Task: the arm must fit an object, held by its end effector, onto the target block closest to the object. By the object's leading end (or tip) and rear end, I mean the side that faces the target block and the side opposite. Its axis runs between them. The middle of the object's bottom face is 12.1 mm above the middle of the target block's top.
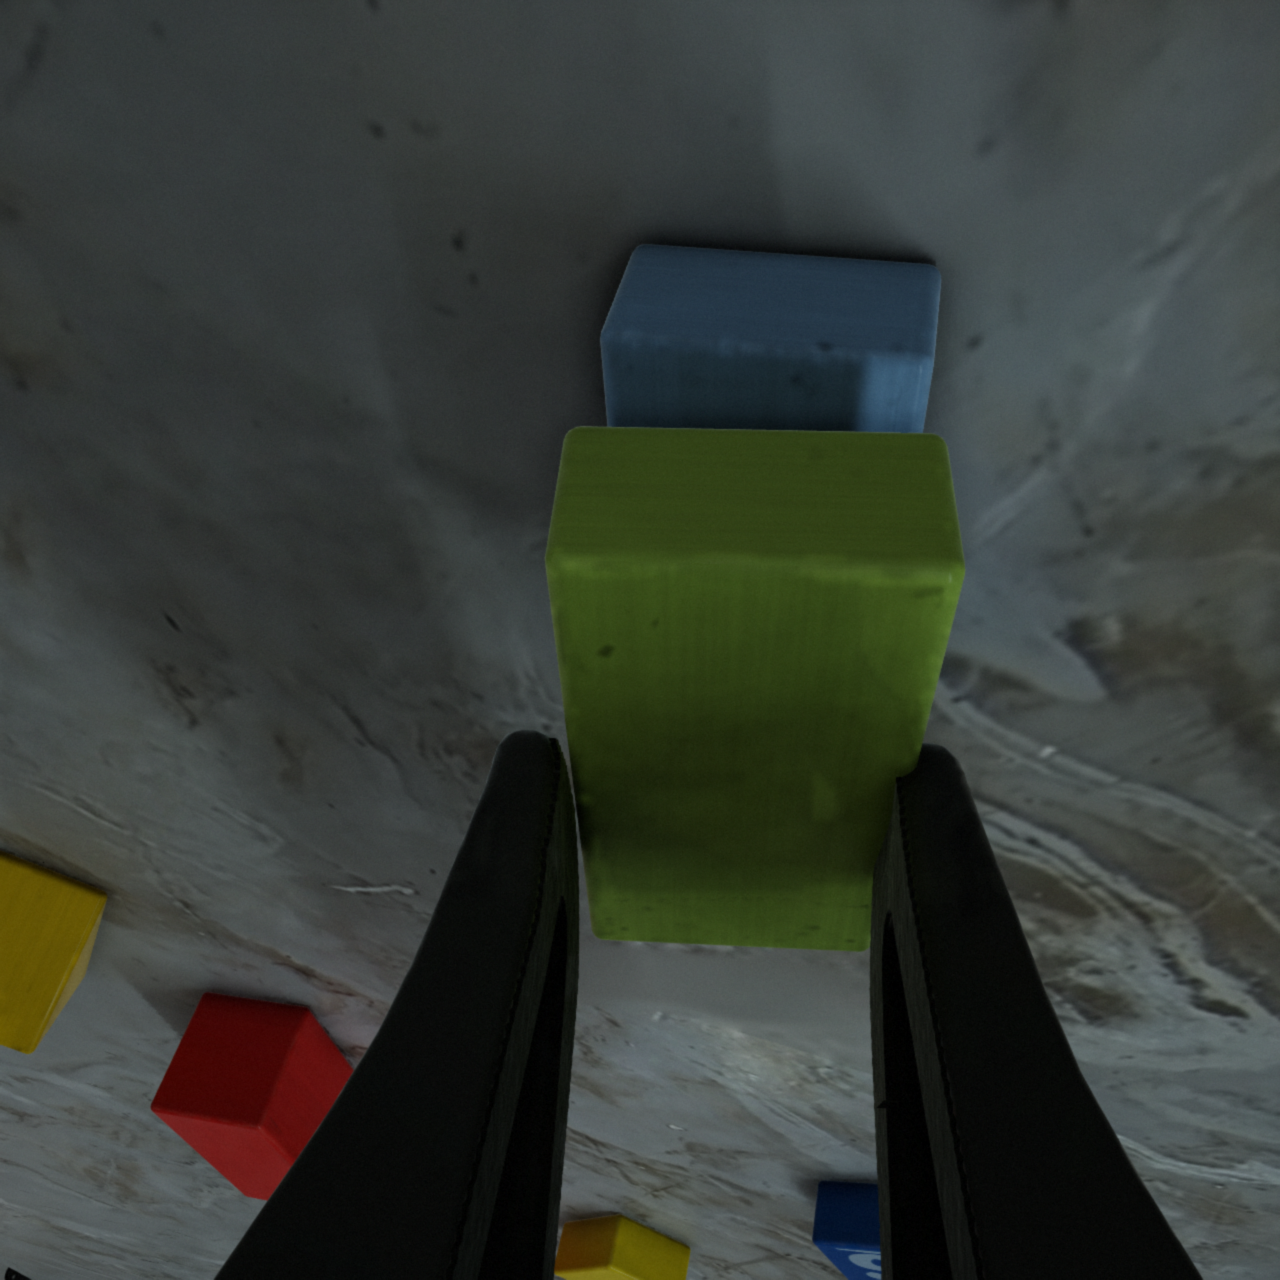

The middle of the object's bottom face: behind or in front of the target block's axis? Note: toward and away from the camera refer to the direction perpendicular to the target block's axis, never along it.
in front

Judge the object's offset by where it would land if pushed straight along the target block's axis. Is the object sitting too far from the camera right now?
No

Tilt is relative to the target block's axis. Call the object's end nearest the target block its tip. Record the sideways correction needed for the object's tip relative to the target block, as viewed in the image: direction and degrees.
Right, 8°

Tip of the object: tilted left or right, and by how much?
Left by 8°

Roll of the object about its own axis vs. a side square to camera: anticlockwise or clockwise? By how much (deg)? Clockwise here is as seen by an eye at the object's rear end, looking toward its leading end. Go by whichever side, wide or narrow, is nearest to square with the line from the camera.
clockwise, 1°

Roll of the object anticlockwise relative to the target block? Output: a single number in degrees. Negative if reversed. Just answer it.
-1

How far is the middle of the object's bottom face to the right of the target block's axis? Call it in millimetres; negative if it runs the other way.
0.3

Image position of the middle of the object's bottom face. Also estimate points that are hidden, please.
[741, 662]

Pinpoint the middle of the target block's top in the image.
[753, 590]

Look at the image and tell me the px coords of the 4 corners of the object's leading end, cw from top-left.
[563, 418], [949, 425], [864, 831], [602, 820]

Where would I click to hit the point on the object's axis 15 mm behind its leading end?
[739, 796]

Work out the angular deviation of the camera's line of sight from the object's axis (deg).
51°

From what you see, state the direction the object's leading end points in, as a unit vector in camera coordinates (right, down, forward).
[0.06, -0.76, 0.64]

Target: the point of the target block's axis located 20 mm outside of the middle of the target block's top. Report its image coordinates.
[721, 745]

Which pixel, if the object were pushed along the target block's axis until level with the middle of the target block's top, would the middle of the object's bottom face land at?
[759, 572]

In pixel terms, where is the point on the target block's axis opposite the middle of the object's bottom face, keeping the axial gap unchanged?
[735, 680]

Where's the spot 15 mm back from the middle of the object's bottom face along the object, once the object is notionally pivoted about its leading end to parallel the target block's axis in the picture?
[714, 792]
